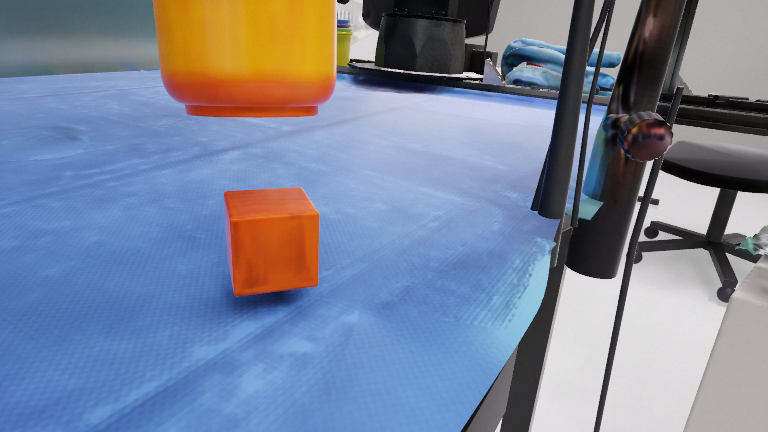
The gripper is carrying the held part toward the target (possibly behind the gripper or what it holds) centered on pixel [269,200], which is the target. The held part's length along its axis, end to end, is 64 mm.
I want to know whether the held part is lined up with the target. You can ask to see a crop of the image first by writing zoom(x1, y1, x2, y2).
zoom(100, 0, 410, 310)
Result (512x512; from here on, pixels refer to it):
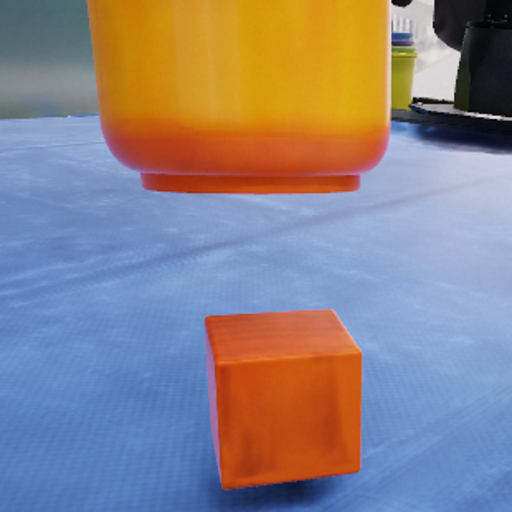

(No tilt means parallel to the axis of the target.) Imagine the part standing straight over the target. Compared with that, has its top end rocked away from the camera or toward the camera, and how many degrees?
Away from the camera, 8 degrees.

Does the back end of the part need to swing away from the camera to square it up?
No

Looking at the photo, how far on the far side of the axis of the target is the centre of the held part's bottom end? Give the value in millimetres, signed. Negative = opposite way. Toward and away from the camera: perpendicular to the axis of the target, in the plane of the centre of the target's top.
8.1

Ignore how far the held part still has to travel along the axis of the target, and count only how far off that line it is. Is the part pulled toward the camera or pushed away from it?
pushed
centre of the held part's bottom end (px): x=254, y=188
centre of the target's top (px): x=280, y=331
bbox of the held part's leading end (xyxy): [141, 184, 360, 194]
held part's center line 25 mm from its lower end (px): x=247, y=42
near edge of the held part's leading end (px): x=253, y=194
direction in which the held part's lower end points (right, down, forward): [-0.02, 0.97, 0.24]
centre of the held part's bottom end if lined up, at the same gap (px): x=276, y=197
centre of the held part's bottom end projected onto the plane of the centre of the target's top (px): x=259, y=317
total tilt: 8°
